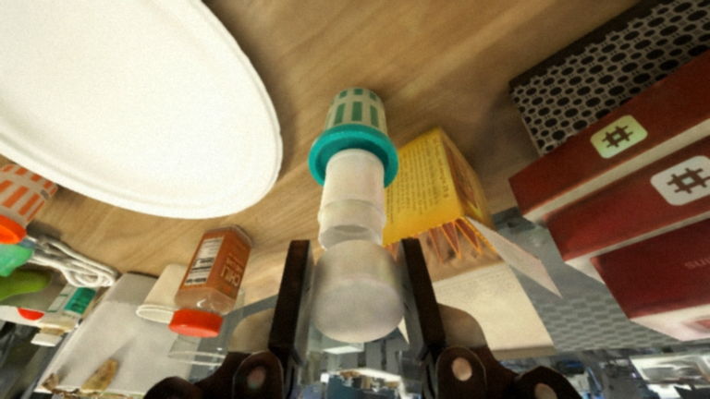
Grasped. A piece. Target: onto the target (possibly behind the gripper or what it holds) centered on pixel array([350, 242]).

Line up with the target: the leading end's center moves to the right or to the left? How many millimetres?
left, 3 mm
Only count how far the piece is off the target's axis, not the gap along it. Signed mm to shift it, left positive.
3 mm
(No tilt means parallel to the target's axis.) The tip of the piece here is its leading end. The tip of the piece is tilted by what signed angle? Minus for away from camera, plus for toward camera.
-21°
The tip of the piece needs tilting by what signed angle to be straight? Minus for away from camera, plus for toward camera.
+21°
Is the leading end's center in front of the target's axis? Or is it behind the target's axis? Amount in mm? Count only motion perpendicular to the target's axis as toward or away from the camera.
in front, 7 mm
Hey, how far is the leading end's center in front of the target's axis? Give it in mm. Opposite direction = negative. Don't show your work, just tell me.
7
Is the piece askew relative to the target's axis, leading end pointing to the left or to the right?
left
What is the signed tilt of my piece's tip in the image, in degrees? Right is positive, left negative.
-3°
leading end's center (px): [356, 272]
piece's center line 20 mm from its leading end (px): [357, 315]
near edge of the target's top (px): [351, 224]
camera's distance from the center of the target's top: 12.6 cm
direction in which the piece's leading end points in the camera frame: [-0.02, -0.50, 0.87]
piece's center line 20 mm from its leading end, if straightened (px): [354, 325]
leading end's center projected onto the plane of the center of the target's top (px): [357, 234]
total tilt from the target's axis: 21°
